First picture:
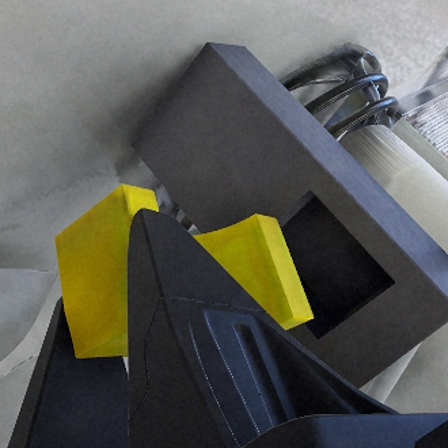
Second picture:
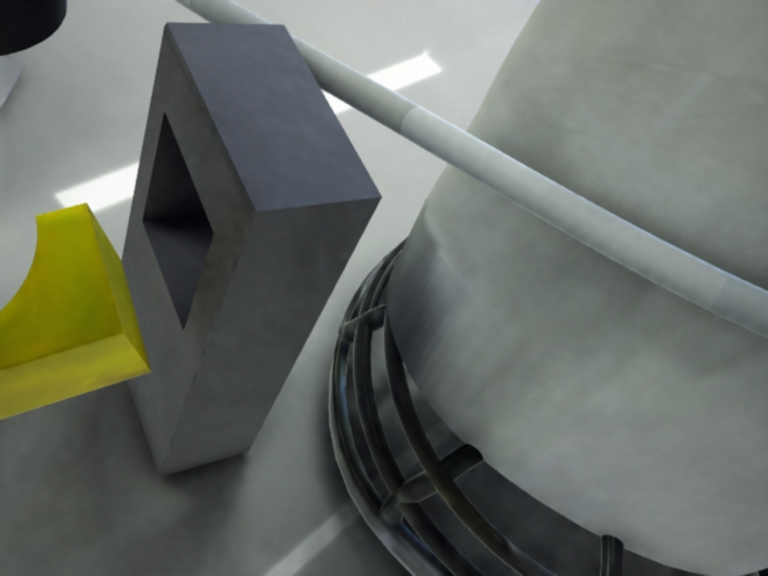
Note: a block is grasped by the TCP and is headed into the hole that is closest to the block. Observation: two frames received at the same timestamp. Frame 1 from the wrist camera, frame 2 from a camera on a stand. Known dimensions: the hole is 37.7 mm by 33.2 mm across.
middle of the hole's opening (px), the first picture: (315, 265)
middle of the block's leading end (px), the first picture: (259, 284)
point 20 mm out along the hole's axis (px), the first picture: (288, 284)
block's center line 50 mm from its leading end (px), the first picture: (134, 274)
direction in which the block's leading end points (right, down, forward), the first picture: [0.68, 0.25, 0.69]
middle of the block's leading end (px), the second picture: (122, 292)
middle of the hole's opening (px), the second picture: (174, 225)
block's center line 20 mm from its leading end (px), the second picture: (26, 320)
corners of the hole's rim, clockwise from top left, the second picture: (164, 111), (215, 228), (183, 331), (141, 222)
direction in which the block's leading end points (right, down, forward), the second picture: [0.94, -0.29, 0.20]
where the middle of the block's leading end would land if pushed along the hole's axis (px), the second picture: (185, 282)
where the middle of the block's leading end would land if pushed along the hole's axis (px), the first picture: (279, 271)
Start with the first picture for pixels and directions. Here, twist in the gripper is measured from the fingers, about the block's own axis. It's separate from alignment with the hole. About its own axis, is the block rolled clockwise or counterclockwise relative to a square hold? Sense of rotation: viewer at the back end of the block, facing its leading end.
clockwise
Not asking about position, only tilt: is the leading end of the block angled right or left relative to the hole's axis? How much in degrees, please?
right, 12°
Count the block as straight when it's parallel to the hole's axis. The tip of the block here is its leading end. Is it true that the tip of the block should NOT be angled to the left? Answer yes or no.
no
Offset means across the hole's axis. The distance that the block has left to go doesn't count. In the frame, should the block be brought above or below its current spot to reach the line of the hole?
Above
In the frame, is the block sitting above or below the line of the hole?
Below
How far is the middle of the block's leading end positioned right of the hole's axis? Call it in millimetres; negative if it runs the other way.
-12.4
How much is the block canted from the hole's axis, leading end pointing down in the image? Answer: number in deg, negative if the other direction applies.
17
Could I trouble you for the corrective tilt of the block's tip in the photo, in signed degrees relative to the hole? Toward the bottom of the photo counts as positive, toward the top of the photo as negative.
-17°
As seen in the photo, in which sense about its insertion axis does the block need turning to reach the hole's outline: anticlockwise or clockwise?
anticlockwise
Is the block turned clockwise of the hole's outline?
Yes.
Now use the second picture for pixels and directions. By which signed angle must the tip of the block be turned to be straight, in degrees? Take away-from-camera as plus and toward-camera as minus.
+20°
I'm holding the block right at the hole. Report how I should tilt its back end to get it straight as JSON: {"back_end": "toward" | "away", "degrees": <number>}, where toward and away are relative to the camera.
{"back_end": "toward", "degrees": 20}
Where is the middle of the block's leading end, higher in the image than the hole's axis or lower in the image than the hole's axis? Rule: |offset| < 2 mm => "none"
lower
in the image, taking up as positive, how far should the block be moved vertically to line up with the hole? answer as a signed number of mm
+13.0 mm
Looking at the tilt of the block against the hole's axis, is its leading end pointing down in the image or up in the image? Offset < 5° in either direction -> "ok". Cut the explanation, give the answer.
up
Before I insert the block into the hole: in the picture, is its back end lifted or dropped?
Dropped
